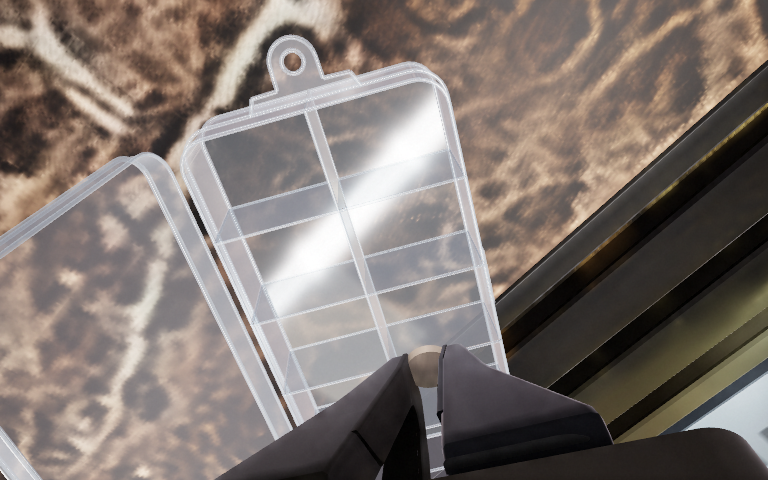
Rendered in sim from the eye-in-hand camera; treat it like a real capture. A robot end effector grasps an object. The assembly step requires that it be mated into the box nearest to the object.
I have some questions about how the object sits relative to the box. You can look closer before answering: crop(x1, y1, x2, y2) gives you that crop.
crop(330, 210, 600, 480)
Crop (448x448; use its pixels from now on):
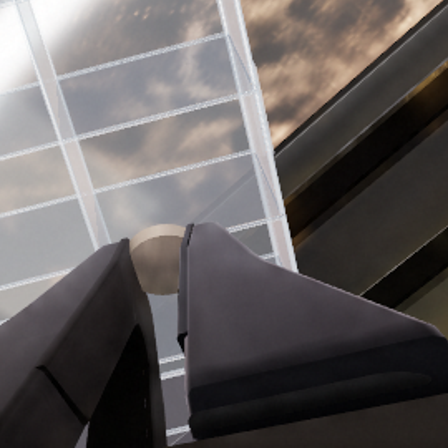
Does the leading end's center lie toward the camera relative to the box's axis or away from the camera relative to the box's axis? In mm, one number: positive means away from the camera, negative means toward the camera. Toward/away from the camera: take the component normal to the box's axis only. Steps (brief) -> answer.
Leading end at (163, 249), box at (175, 180)
Gap along the axis ≈ 9.9 mm
Pushed straight in, it lands at (154, 209)
Its miss has a component of 24.2 px away from the camera
Scale that way ≈ 5.04 px/mm
Offset = 24.2 / 5.04 = 4.8 mm
Final answer: 4.8
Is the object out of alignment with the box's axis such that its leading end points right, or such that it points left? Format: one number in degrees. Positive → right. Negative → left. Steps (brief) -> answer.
Leading end at (163, 249)
10 mm back along its center line: (170, 296)
If it were straight, that would be at (172, 294)
The difference has a component of 3.0 px left
At about 6.96 px/mm, that's 3.0 / 6.96 = 0.4 mm
Its back end leans asin(0.4 / 10) = 2° that way, so its leading end points right
Final answer: 2
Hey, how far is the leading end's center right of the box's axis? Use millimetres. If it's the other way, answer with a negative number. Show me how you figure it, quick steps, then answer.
Leading end at (163, 249), box at (175, 180)
Gap along the axis ≈ 9.9 mm
Pushed straight in, it lands at (154, 209)
Its miss has a component of 26.2 px left
Scale that way ≈ 6.27 px/mm
Offset = 26.2 / 6.27 = 4.2 mm
Final answer: -4.2
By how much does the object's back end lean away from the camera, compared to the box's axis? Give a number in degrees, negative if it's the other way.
2
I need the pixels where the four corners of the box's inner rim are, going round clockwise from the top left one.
(63, 143), (253, 93), (280, 214), (102, 260)
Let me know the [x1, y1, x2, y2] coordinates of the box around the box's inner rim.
[63, 93, 280, 260]
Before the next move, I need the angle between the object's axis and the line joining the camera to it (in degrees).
43 degrees
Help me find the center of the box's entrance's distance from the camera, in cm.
16.1 cm
